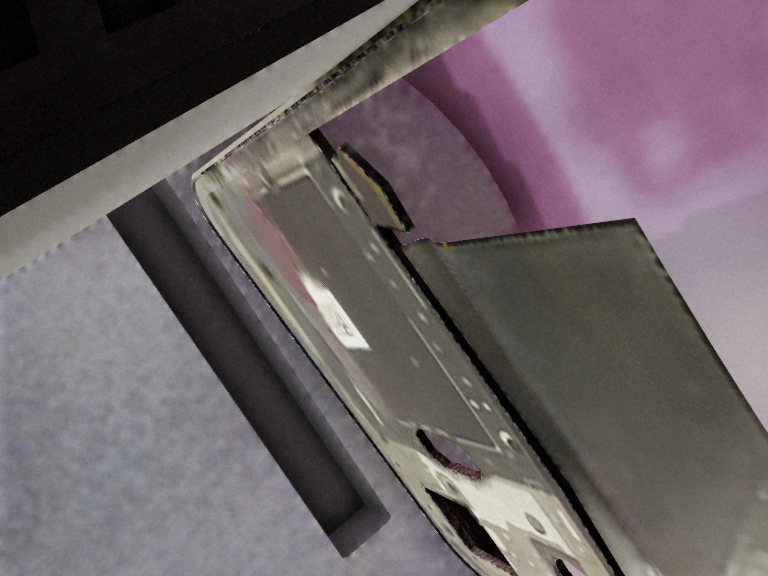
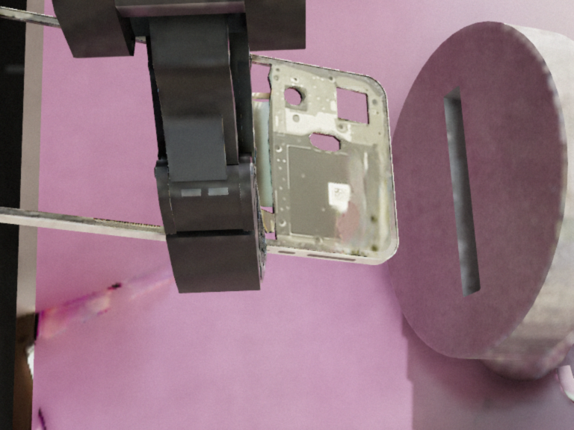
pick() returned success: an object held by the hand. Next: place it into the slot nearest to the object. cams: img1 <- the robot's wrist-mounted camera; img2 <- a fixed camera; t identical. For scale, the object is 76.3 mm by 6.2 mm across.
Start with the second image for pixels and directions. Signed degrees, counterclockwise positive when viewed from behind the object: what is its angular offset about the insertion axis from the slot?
+4
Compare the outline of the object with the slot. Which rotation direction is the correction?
Clockwise
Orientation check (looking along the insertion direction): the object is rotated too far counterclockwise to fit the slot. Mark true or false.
True
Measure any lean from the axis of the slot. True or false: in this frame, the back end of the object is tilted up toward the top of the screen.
True
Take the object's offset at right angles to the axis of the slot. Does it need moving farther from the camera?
No.
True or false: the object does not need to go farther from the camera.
True
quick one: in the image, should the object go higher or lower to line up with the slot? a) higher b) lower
b
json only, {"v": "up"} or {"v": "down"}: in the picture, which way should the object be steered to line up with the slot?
{"v": "down"}
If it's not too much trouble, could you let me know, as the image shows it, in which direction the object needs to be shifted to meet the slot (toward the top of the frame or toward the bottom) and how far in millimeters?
Toward the bottom of the frame, 4.3 mm
